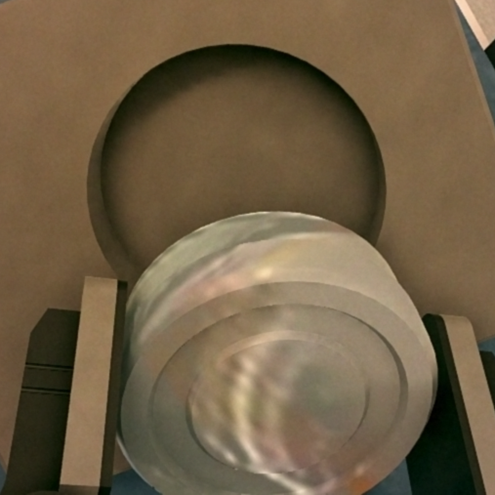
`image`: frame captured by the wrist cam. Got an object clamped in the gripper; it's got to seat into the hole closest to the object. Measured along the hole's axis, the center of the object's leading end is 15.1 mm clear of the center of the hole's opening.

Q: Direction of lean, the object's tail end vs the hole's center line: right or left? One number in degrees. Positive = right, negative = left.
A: 9
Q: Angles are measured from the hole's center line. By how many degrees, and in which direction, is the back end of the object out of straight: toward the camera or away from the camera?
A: 14°, away from the camera
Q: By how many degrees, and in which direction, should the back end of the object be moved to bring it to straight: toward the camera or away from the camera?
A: 14°, toward the camera
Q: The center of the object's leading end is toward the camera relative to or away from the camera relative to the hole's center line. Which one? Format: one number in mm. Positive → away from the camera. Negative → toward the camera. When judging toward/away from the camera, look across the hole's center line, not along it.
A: 20
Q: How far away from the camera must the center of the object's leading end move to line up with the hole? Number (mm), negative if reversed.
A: -20
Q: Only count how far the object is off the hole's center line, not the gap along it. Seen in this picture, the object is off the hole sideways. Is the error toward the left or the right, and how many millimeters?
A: Toward the right, 7 mm
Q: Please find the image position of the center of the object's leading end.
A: (263, 329)
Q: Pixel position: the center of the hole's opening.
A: (236, 195)
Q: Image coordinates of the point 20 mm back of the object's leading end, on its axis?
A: (278, 403)
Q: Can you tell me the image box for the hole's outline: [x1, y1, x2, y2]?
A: [86, 44, 385, 334]
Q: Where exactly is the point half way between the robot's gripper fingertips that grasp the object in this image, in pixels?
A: (272, 343)
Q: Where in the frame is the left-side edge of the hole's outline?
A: (86, 181)
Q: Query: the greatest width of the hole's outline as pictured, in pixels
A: 300 px
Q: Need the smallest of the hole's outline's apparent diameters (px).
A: 289 px
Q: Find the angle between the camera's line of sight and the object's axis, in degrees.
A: 37 deg
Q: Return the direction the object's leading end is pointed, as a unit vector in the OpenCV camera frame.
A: [-0.14, -0.49, 0.86]
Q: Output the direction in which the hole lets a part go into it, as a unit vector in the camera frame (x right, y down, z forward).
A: [-0.01, -0.26, 0.97]
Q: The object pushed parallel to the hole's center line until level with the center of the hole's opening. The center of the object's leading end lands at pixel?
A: (265, 299)
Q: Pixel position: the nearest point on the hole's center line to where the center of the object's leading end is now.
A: (233, 216)
